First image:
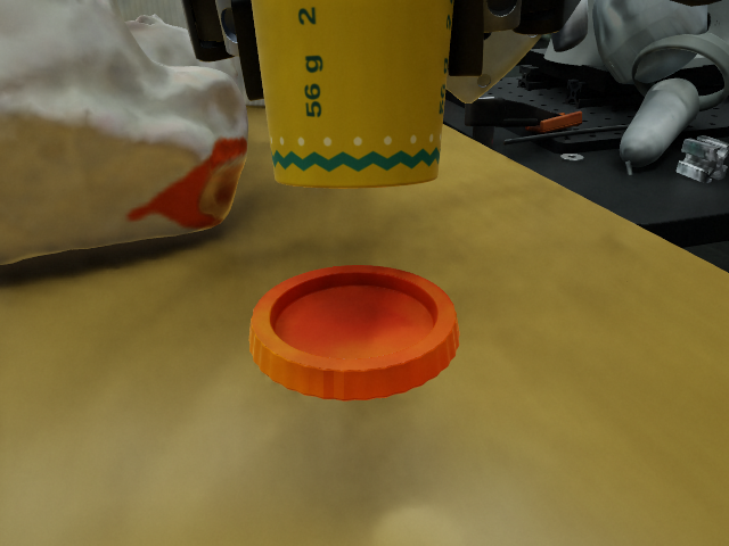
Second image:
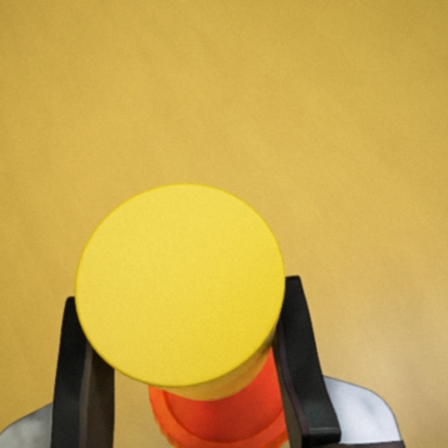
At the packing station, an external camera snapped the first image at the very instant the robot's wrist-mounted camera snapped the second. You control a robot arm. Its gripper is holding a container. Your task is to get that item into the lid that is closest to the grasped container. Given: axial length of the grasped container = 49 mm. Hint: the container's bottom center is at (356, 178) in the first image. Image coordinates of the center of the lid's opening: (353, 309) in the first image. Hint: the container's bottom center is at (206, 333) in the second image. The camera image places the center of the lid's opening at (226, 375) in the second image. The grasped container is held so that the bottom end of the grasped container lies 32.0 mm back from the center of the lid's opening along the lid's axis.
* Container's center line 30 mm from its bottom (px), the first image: (353, 28)
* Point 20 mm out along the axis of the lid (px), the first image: (351, 231)
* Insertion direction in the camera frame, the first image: [0.02, 0.89, 0.46]
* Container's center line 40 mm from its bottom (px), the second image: (184, 291)
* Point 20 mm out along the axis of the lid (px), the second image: (217, 348)
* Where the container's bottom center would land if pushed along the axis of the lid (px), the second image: (221, 378)
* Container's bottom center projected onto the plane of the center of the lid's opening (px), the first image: (359, 308)

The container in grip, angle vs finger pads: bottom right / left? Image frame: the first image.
Left

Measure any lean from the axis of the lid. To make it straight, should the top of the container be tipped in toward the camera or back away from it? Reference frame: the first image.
It should be tipped 12 degrees in toward the camera.

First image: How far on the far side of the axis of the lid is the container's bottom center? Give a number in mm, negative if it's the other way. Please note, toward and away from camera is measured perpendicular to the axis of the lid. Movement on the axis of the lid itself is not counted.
0.7

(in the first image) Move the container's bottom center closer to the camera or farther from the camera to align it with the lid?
Closer
